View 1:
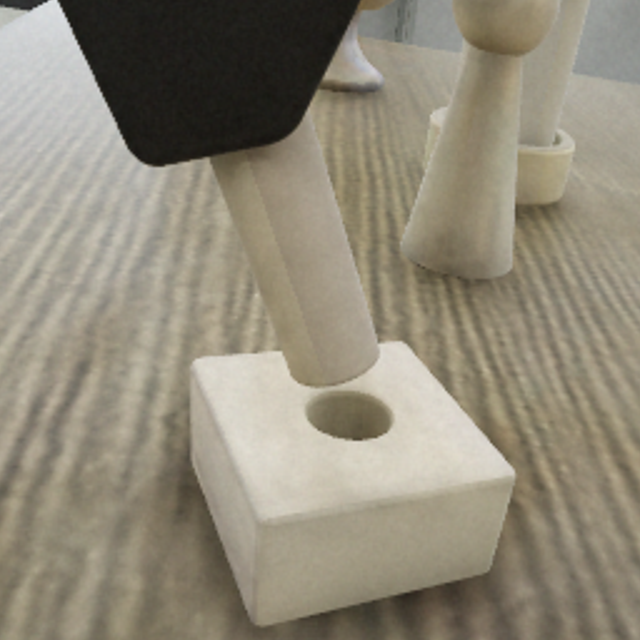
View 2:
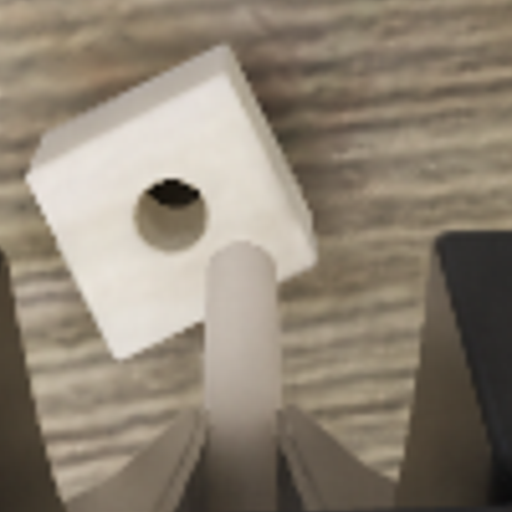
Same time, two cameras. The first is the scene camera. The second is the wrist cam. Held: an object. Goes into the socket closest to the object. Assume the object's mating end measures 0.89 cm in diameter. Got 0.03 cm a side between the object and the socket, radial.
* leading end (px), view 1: (336, 365)
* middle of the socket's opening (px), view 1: (350, 412)
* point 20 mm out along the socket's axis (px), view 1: (371, 245)
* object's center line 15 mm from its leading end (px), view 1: (288, 214)
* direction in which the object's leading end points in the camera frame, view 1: [0.20, 0.80, 0.56]
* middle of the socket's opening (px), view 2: (171, 217)
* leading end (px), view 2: (241, 266)
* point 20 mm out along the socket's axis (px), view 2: (163, 287)
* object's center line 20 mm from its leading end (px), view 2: (241, 409)
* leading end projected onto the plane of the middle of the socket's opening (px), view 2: (240, 229)
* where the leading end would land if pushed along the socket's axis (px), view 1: (326, 458)
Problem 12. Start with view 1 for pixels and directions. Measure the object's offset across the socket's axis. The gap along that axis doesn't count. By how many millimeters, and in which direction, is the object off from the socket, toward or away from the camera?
9 mm toward the camera
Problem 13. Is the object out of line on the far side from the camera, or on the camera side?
On the camera side, 9 mm.
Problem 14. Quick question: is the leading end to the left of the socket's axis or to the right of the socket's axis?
left
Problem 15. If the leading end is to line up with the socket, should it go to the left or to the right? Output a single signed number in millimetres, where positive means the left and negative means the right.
-2
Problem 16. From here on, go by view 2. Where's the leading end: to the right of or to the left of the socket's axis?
right
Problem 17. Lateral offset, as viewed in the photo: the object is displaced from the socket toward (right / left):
Right
